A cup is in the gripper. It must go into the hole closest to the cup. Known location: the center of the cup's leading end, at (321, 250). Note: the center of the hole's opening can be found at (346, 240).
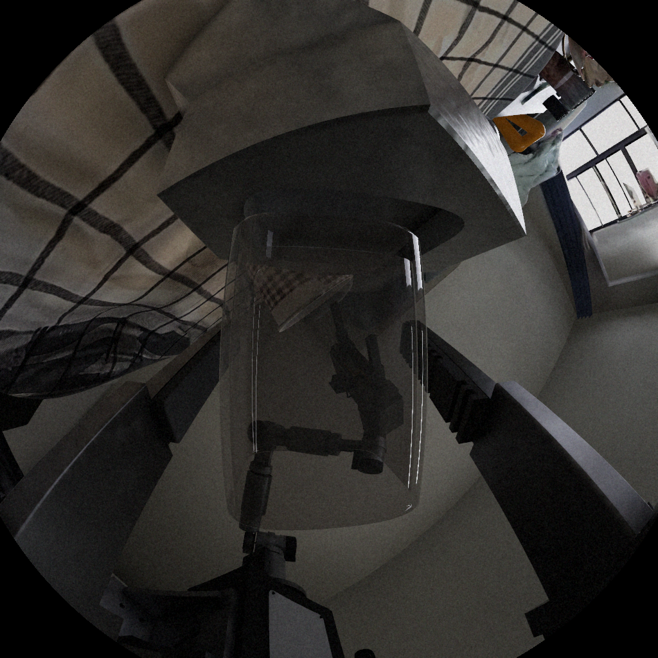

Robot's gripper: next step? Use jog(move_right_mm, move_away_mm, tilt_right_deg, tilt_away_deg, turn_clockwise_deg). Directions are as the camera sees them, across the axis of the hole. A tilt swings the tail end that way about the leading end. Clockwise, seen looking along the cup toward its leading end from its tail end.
jog(8.8, -7.0, -1, 4, -1)
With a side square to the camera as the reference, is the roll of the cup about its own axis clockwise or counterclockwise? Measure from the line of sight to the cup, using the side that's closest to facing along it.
clockwise
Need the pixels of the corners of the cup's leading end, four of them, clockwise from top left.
(228, 209), (429, 227), (371, 276), (253, 270)
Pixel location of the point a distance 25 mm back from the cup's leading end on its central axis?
(320, 318)
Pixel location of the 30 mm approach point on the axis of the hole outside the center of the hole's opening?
(344, 328)
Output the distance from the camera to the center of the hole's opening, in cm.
9.0 cm
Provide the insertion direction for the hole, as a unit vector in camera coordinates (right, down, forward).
[0.03, -1.00, 0.01]
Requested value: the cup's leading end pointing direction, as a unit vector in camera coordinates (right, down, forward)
[0.01, -1.00, 0.08]
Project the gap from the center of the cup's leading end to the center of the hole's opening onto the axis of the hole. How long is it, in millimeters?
1.9 mm
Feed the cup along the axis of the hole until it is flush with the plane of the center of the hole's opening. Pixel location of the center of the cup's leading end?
(321, 245)
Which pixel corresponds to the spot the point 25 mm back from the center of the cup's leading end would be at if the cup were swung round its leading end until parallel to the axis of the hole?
(319, 319)
